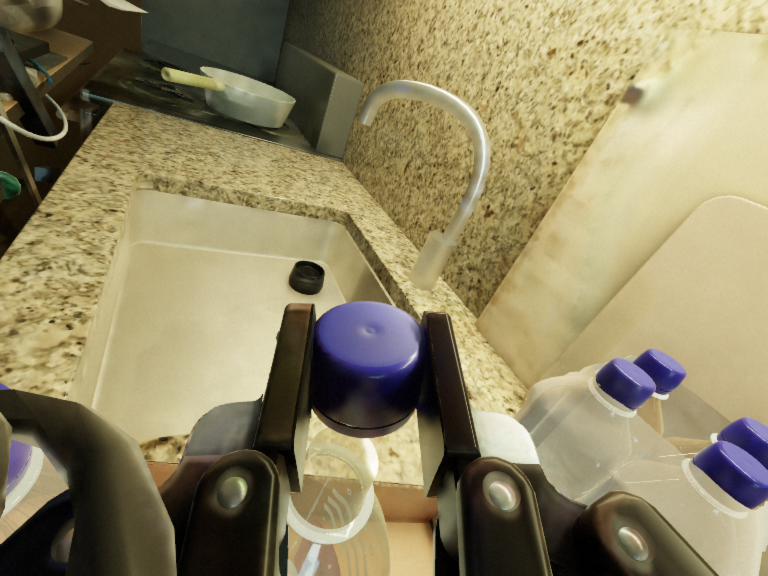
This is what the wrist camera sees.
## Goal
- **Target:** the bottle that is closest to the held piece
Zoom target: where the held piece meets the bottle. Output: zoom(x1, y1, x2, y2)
zoom(250, 316, 510, 576)
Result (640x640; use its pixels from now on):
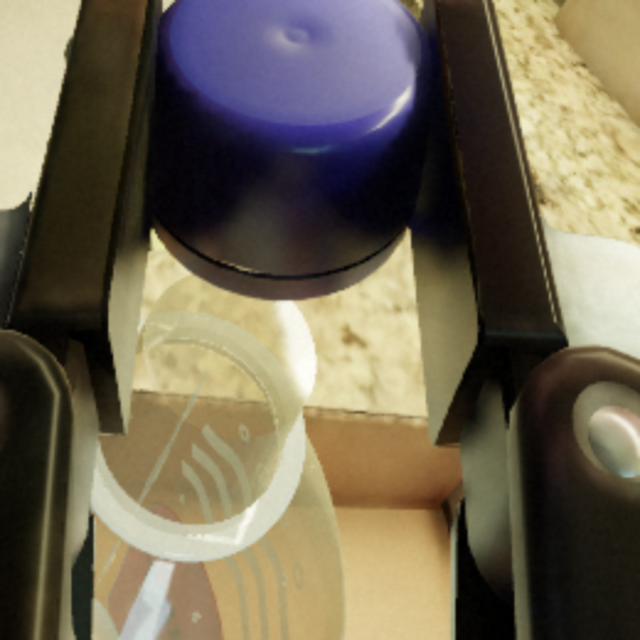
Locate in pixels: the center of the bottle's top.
(232, 345)
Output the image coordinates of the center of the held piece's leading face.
(279, 188)
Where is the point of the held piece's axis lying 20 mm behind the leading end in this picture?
(295, 48)
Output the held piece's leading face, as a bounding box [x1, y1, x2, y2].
[143, 96, 410, 306]
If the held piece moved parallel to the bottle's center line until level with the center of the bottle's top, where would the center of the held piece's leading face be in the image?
(204, 341)
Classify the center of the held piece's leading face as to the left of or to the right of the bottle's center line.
Left
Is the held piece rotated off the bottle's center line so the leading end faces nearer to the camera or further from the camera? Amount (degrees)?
Further, 5°
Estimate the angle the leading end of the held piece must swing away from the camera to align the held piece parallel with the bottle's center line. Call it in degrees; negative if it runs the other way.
-5
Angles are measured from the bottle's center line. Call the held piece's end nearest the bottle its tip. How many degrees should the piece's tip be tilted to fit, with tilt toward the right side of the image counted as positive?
-13°
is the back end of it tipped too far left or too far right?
left
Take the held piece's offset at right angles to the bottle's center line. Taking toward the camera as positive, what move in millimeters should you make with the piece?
-1.5 mm
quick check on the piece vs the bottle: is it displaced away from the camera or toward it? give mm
toward the camera, 1.5 mm
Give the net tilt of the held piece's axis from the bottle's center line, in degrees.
14°
